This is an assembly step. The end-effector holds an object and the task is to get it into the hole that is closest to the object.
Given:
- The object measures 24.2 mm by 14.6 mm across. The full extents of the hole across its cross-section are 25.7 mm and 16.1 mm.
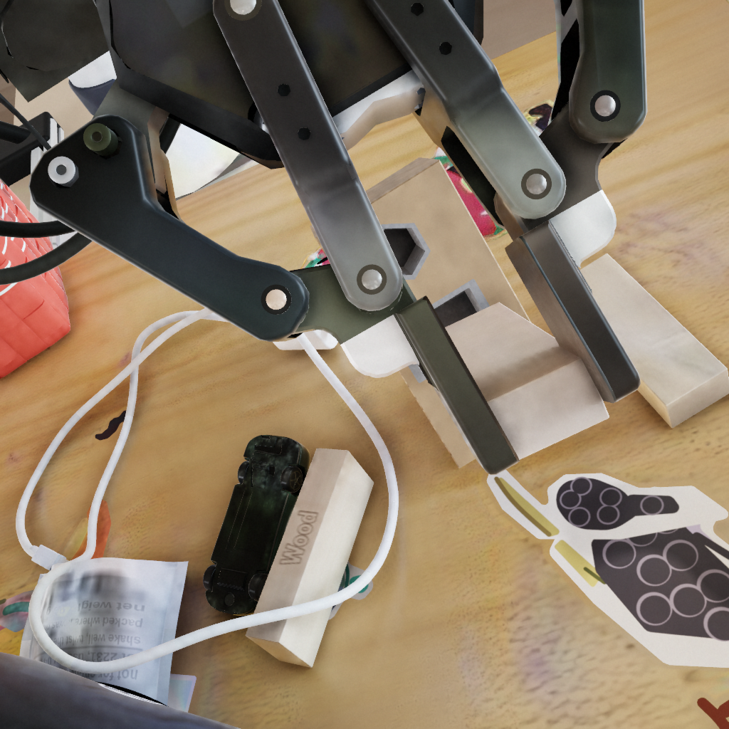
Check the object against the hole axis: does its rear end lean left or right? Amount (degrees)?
1° left
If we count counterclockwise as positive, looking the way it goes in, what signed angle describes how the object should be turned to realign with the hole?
7°
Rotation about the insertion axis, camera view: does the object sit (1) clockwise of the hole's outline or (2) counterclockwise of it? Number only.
1
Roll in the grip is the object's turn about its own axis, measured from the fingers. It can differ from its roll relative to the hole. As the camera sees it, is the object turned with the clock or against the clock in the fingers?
with
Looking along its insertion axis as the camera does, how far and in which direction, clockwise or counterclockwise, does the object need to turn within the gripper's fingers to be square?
It needs to turn 5° counterclockwise in the fingers.
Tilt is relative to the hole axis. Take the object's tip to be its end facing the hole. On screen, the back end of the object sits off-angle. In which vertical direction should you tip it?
Down
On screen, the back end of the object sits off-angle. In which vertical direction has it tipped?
Up
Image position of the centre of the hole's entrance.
(446, 331)
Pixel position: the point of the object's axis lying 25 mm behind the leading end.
(490, 360)
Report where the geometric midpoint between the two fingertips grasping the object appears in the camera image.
(555, 425)
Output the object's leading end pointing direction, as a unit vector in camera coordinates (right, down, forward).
[-0.08, -0.22, 0.97]
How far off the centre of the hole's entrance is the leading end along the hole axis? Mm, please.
15 mm
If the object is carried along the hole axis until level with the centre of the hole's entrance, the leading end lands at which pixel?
(460, 331)
